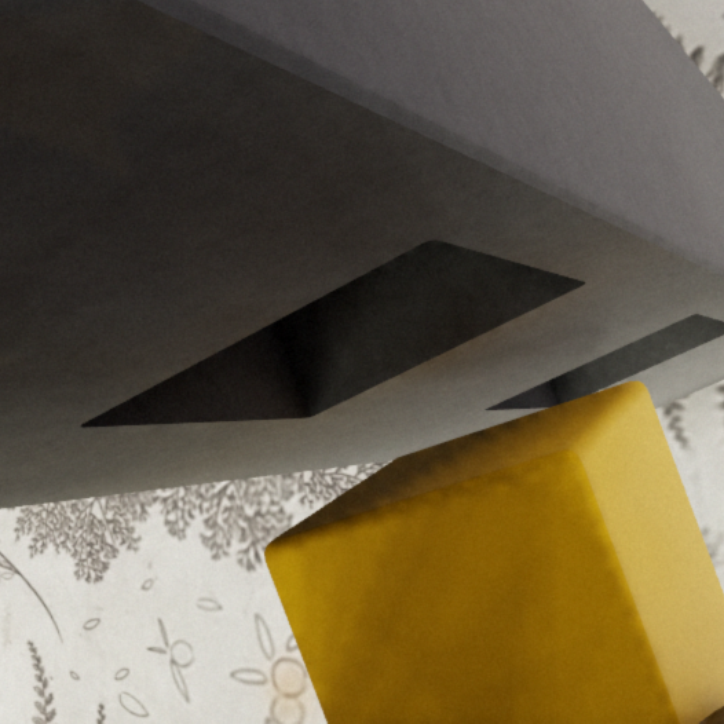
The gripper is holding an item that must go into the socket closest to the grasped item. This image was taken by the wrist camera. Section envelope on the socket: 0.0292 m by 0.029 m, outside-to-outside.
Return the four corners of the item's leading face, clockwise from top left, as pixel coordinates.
(255, 547), (392, 457), (644, 375), (574, 447)

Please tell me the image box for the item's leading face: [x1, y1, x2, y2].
[255, 375, 644, 547]

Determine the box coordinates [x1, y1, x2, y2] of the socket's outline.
[75, 238, 588, 427]

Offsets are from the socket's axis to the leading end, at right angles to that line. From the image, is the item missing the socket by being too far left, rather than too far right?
No

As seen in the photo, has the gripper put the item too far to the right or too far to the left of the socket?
It has put it too far to the right.

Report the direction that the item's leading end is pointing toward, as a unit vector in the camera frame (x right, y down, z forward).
[-0.35, -0.94, -0.02]

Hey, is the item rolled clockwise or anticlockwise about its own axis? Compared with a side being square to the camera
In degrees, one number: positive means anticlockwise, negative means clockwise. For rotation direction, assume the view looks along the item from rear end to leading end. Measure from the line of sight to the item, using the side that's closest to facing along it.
+23

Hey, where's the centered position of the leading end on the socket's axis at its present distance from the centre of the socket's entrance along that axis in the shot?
(401, 469)

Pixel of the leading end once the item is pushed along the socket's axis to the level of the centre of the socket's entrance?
(423, 340)

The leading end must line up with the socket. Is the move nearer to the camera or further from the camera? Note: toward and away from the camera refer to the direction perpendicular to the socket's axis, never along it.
nearer

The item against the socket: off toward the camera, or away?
away

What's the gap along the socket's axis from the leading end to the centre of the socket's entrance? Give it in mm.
9.7 mm

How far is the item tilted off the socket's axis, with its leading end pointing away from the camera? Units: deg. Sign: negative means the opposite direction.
-13

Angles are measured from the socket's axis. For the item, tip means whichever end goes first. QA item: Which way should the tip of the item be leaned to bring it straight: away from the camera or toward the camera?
The tip should be leaned 13° away from the camera.

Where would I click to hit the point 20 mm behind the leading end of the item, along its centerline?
(556, 690)

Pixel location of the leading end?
(466, 453)

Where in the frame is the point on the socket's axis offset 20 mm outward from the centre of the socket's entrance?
(451, 605)

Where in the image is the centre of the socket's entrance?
(357, 348)

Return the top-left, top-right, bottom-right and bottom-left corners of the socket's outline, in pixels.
(75, 427), (431, 238), (588, 282), (309, 417)
